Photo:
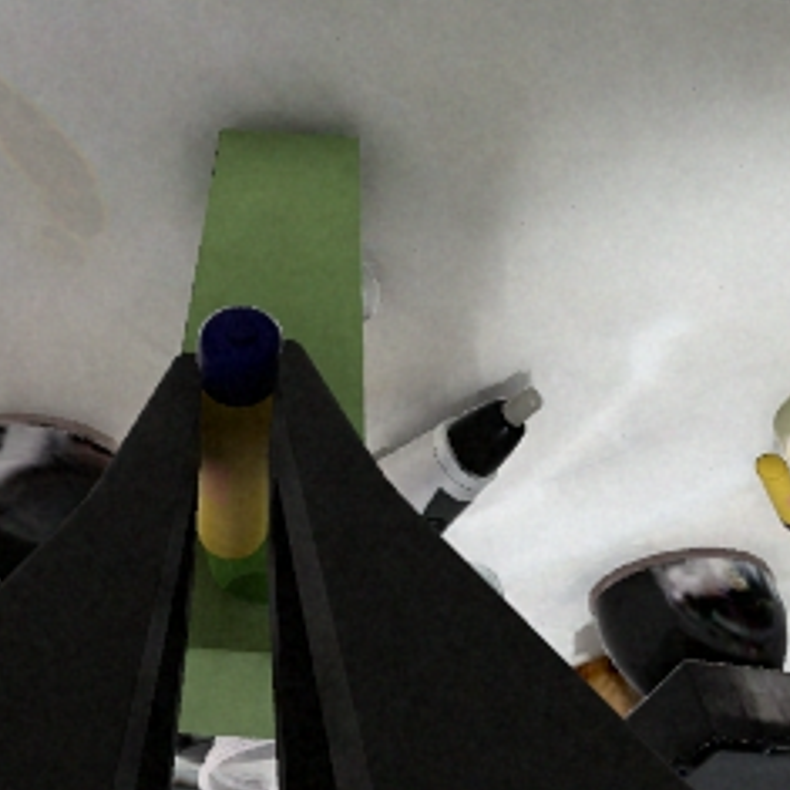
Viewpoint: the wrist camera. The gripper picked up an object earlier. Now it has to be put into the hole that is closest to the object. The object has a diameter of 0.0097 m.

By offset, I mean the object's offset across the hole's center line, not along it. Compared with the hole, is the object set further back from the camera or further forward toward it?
Further back
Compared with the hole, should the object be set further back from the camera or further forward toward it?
Further forward
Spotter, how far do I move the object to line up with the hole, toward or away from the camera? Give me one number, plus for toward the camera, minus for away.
+1 mm
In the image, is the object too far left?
Yes
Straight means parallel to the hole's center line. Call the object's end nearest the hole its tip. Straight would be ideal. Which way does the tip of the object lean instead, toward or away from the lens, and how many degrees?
Toward the lens, 3°
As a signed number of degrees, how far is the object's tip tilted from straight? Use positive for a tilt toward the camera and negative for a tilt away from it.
+3°
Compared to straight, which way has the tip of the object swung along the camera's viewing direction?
Toward the camera
